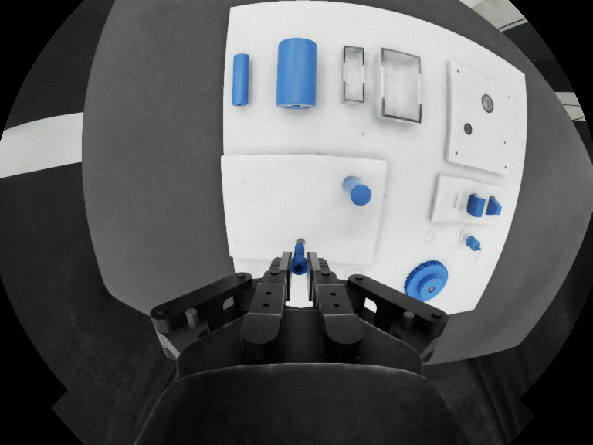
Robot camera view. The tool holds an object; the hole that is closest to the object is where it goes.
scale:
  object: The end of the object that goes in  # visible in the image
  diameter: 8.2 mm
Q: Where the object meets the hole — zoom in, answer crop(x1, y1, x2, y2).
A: crop(260, 190, 360, 290)
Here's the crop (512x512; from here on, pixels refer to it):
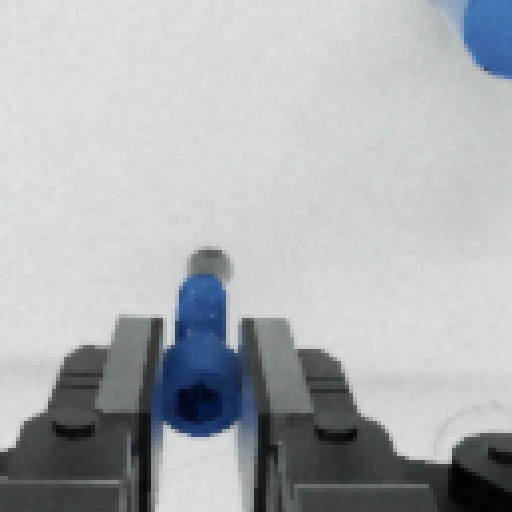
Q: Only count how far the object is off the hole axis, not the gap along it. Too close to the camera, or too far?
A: Too close.
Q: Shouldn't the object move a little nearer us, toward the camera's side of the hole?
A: No
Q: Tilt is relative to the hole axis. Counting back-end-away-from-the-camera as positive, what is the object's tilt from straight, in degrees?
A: 5 degrees
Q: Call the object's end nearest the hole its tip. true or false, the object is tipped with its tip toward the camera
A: true
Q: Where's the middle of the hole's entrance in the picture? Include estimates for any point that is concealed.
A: [209, 269]
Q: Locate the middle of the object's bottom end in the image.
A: [202, 293]
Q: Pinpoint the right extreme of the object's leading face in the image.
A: [227, 295]
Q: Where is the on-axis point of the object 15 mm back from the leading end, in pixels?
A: [200, 348]
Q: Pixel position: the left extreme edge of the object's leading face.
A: [177, 292]
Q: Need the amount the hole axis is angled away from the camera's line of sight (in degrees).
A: 27
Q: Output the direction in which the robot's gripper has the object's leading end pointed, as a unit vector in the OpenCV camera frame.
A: [0.03, -0.45, 0.89]
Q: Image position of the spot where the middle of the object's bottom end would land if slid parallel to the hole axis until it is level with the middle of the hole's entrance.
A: [208, 226]
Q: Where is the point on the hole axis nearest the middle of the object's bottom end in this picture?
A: [203, 341]
